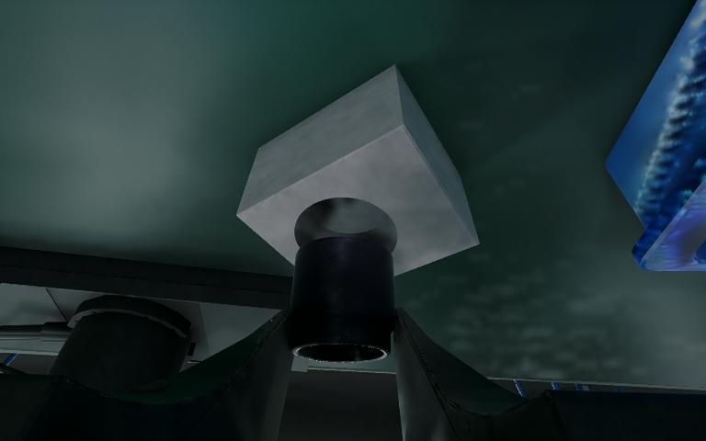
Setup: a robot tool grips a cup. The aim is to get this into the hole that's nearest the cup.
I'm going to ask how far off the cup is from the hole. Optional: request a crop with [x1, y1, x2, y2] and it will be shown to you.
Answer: [250, 150, 500, 400]
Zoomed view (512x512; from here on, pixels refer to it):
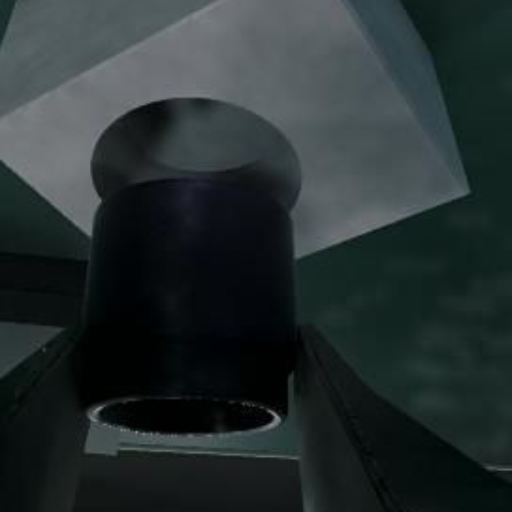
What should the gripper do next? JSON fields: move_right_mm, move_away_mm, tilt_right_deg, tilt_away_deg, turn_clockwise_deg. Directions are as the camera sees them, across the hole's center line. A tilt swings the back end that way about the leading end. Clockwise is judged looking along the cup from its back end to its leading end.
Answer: {"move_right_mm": 0.1, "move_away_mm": -5.8, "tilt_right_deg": -1, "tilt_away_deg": -17, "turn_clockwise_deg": 0}
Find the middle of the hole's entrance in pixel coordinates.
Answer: (196, 179)
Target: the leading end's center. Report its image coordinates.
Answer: (194, 221)
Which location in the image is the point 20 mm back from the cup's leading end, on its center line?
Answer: (191, 324)
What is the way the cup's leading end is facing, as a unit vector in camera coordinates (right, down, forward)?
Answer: [0.02, -0.87, 0.50]
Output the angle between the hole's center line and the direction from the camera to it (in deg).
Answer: 46
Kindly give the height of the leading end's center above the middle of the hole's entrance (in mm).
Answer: 5.4
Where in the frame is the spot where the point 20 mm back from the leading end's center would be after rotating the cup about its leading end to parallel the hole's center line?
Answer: (190, 309)
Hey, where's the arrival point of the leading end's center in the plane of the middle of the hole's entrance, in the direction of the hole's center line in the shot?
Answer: (195, 199)
